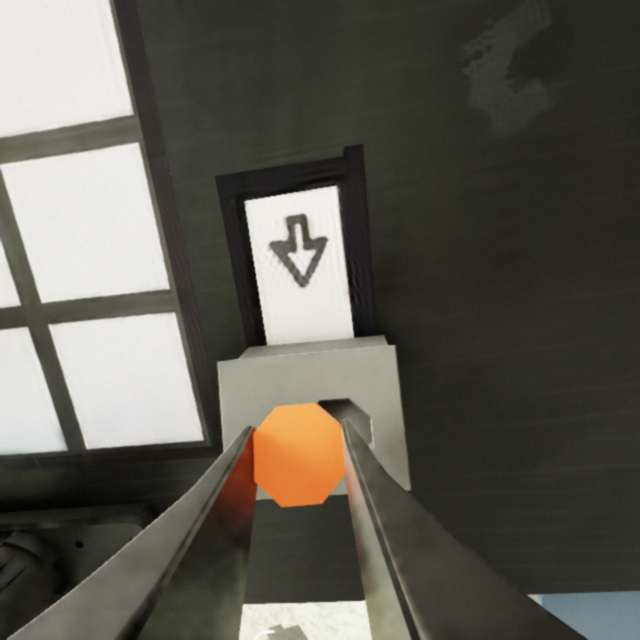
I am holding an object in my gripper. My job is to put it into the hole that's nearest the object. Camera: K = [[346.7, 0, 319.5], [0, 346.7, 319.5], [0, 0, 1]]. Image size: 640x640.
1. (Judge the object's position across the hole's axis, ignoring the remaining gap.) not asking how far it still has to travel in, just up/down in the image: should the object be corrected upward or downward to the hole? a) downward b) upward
a

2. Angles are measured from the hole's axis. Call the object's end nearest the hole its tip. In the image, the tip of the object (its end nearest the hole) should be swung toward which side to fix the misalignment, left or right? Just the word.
right

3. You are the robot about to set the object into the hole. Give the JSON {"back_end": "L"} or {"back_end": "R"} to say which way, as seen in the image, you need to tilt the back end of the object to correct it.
{"back_end": "L"}

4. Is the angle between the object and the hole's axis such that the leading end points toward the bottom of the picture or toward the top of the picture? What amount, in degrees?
9° down

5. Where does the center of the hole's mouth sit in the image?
(337, 435)

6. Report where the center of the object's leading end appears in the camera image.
(302, 445)

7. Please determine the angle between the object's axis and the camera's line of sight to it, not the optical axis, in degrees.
8

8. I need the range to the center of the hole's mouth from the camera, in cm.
16.7 cm

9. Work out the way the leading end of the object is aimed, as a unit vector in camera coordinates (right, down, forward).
[0.02, 0.23, 0.97]

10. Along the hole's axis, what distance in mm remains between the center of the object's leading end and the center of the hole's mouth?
Unclear when looking along the axis: about 23 to 41 mm. A look from the side would settle it.

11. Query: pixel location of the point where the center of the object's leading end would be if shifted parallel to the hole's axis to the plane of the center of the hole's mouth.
(312, 424)

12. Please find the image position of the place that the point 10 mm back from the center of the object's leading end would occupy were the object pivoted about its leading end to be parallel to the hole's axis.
(298, 454)
